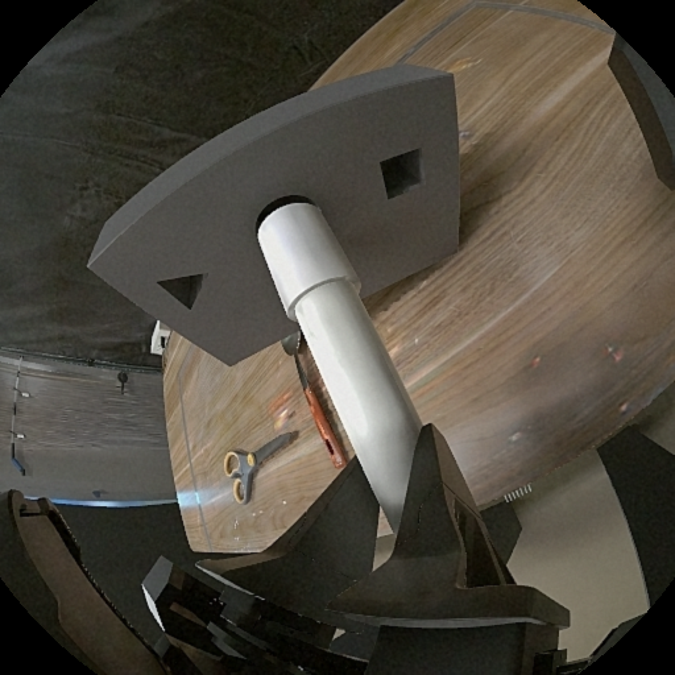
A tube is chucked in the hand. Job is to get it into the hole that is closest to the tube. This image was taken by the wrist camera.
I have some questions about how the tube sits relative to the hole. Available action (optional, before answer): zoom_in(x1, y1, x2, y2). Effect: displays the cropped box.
zoom_in(130, 140, 450, 460)
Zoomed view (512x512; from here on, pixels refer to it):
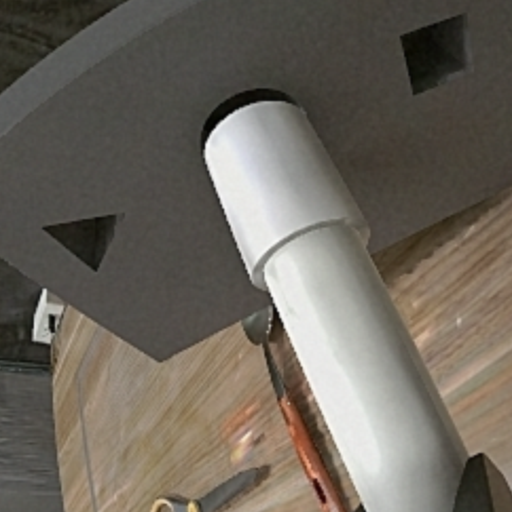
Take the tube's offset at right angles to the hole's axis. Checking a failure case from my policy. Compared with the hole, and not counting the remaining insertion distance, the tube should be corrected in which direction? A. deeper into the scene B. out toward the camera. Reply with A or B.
A
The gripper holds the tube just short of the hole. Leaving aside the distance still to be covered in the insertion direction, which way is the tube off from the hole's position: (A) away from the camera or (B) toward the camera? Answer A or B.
B
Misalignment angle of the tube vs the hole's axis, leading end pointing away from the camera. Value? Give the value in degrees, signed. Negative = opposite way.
-13
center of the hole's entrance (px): [255, 137]
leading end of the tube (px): [257, 142]
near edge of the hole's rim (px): [235, 94]
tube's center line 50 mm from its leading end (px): [321, 277]
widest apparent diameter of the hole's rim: 111 px
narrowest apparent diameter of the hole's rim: 88 px
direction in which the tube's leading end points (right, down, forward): [-0.40, -0.86, 0.30]
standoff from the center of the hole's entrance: 6 mm
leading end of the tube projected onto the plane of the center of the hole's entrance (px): [252, 132]
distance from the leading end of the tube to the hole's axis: 2 mm
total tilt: 13°
